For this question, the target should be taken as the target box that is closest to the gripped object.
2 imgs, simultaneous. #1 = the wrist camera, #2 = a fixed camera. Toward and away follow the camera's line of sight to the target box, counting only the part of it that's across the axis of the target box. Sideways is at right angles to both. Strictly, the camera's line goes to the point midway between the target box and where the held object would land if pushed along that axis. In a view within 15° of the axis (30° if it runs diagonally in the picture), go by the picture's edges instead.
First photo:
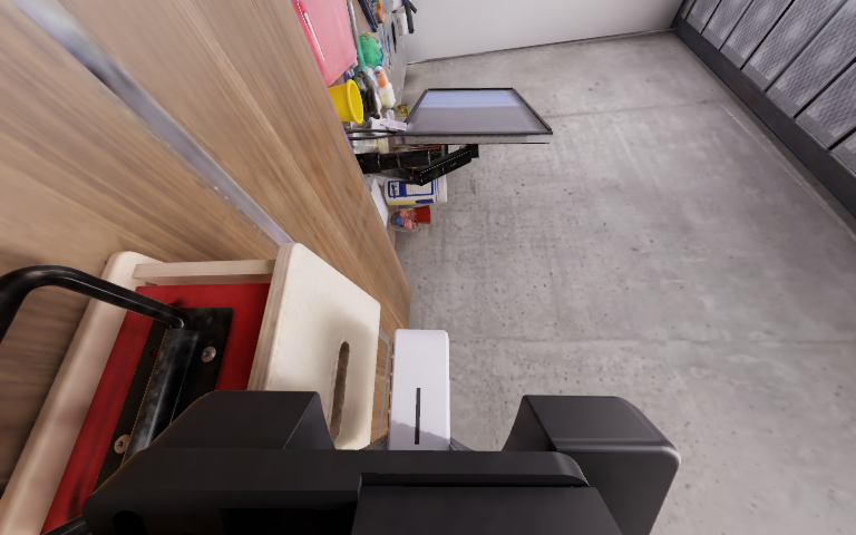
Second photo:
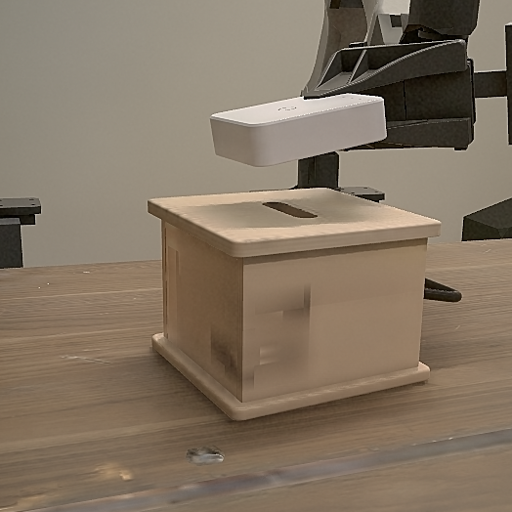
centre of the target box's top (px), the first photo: (340, 387)
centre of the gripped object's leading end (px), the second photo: (300, 147)
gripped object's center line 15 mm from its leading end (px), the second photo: (297, 125)
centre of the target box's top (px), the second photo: (288, 209)
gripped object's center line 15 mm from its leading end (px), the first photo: (419, 403)

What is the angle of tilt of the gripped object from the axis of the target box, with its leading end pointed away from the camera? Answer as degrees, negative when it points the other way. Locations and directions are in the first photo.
-10

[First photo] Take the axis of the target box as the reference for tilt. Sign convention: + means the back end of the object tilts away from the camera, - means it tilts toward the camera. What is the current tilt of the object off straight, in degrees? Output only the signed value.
+10

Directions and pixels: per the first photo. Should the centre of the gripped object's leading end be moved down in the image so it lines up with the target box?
no

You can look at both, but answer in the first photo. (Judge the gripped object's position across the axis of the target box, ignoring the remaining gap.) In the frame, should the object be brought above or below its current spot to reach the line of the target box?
Above
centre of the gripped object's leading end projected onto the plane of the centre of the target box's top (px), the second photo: (298, 206)
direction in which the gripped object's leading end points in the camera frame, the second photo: [0.12, 0.93, 0.35]

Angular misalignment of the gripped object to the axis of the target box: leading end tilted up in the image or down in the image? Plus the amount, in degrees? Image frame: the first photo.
1° down

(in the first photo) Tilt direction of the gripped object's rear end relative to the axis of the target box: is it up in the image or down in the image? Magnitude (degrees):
1° up
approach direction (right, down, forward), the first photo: [-0.99, 0.03, 0.13]
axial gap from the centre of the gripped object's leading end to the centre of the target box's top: 41 mm
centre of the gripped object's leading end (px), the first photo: (395, 402)
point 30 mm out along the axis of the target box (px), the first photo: (383, 389)
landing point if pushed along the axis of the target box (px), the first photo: (331, 400)

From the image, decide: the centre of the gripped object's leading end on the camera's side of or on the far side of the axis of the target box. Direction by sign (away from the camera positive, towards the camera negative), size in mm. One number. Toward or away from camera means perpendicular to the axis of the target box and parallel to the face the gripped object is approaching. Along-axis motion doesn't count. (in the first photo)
-11
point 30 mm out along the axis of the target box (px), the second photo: (289, 165)
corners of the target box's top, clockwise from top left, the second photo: (144, 198), (325, 187), (446, 222), (234, 242)

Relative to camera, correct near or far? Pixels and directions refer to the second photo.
Near

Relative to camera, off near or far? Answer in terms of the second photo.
Far
